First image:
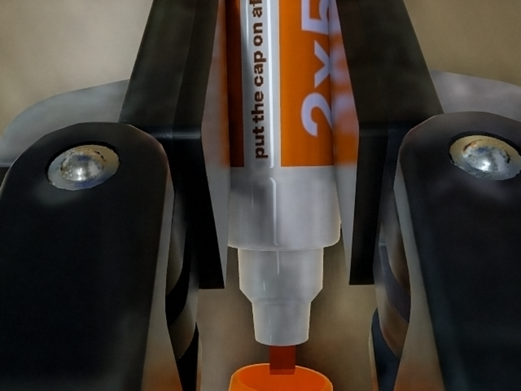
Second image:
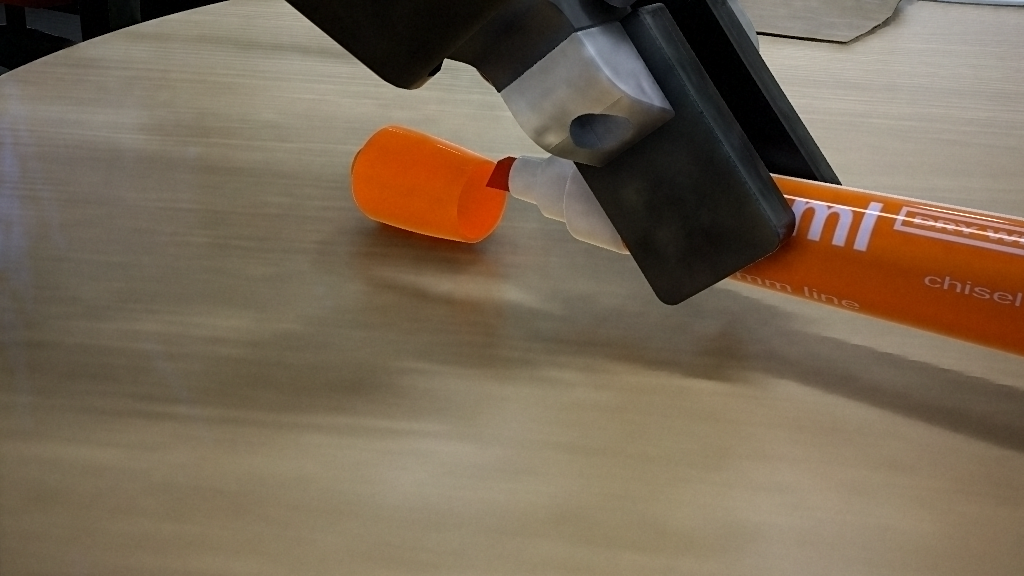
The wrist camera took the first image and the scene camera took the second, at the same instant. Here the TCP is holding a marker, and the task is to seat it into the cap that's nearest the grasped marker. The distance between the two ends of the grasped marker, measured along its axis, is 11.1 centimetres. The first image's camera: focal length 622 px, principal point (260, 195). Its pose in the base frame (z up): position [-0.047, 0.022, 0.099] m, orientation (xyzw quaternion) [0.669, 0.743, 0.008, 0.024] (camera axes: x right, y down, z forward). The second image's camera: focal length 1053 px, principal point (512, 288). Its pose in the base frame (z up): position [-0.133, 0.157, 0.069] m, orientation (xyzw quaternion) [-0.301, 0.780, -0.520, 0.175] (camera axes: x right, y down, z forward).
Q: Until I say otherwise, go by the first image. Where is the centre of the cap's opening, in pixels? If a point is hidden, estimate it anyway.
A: (282, 379)
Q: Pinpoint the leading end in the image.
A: (282, 378)
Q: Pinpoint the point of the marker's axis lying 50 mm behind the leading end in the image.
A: (277, 11)
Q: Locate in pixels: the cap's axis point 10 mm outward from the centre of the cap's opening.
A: (287, 312)
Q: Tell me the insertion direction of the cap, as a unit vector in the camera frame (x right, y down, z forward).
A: [-0.07, 1.00, 0.05]
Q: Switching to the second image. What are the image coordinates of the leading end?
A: (491, 175)
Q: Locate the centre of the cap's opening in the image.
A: (481, 202)
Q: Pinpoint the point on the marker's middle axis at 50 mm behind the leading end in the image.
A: (767, 237)
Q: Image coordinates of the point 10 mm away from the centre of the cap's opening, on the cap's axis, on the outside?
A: (526, 215)
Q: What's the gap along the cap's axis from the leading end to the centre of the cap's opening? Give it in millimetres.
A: 1.9 mm
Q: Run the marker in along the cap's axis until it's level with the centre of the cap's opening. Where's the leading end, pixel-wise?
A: (482, 173)
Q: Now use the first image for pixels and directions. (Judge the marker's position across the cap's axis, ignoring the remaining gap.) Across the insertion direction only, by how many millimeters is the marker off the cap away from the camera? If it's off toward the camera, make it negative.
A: -5.2 mm
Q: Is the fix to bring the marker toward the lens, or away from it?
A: Away from the lens, 5.2 mm.
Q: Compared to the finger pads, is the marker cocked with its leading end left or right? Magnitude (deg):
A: Left, 1 degree
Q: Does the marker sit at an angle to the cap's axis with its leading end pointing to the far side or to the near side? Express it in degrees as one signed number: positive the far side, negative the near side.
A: 1
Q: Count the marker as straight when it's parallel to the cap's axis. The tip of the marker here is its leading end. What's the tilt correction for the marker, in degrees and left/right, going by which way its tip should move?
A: 5° left
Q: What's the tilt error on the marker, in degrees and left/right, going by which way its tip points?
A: 5° right
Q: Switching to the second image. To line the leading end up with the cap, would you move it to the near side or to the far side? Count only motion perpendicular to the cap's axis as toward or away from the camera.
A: Far side
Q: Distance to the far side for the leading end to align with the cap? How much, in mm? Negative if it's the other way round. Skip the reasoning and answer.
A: 1.9
